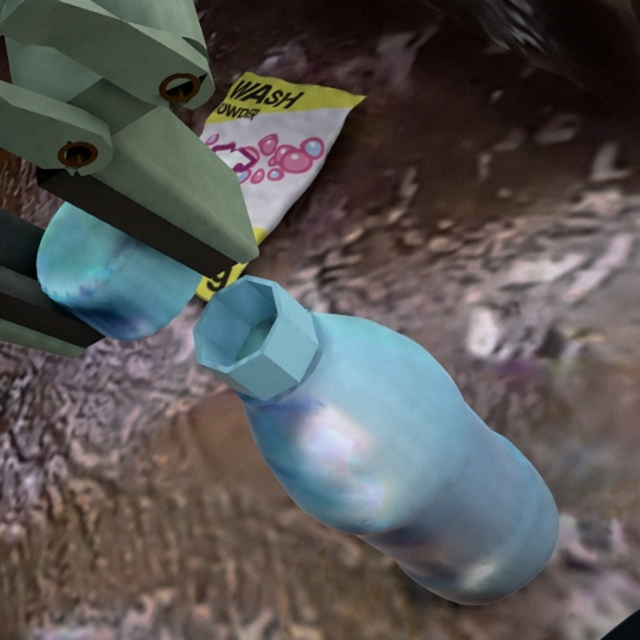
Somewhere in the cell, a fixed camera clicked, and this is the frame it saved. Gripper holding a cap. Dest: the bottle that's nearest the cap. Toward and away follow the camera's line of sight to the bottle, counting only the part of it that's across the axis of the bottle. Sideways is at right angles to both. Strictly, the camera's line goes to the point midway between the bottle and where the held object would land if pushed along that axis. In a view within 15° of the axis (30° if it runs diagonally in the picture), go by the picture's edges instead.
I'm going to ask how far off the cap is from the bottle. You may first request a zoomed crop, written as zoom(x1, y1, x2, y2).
zoom(20, 140, 330, 450)
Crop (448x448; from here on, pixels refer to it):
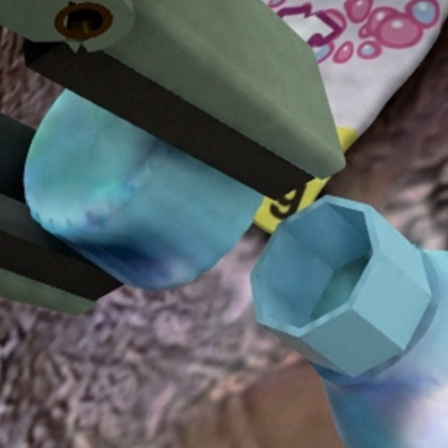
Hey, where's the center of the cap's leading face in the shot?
(189, 199)
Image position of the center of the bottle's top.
(312, 263)
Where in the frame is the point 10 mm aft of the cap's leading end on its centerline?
(144, 165)
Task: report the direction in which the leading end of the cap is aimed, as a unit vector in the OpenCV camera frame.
[0.52, 0.46, 0.72]
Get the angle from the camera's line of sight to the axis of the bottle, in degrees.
47
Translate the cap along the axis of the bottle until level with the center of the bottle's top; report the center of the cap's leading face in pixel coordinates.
(287, 276)
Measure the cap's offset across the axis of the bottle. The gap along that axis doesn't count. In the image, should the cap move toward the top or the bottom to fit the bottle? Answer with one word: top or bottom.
top
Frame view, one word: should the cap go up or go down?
up
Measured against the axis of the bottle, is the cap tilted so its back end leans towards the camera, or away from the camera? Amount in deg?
1 degree away
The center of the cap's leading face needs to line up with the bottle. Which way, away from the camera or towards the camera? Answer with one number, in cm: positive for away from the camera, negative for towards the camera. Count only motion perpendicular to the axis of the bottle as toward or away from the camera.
-0.3
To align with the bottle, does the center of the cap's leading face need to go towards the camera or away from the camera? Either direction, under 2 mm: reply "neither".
towards
